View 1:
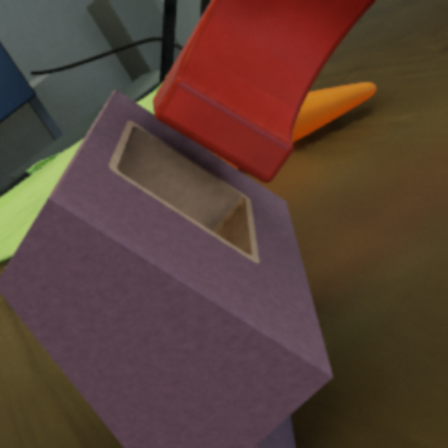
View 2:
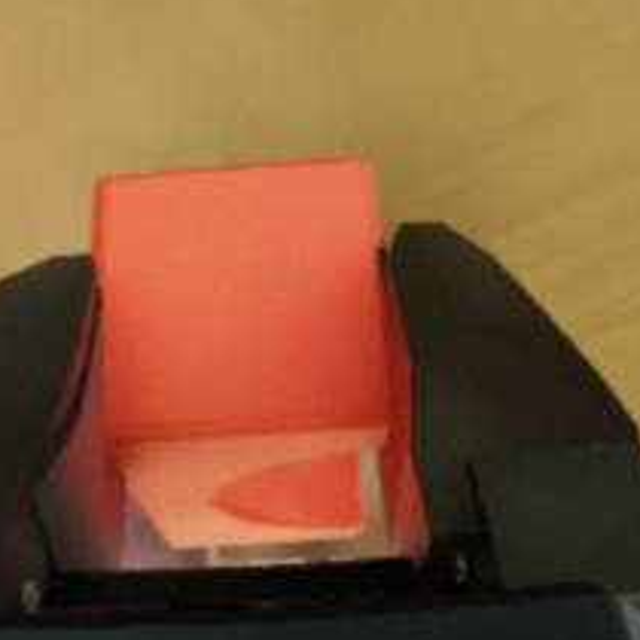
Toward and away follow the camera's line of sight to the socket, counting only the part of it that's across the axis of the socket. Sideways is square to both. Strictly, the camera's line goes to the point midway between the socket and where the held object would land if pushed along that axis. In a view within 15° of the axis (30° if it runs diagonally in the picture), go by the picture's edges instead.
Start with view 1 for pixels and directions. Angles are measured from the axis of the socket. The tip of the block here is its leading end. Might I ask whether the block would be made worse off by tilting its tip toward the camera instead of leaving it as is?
Yes

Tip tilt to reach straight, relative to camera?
8° away from the camera.

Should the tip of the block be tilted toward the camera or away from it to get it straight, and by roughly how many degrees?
Away from the camera, 8°

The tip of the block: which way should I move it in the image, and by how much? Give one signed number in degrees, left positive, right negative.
4°

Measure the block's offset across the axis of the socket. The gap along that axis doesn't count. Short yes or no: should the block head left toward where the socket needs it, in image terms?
No

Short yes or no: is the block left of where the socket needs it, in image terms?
Yes

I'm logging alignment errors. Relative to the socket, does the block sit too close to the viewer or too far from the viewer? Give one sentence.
It sits too far from the viewer.
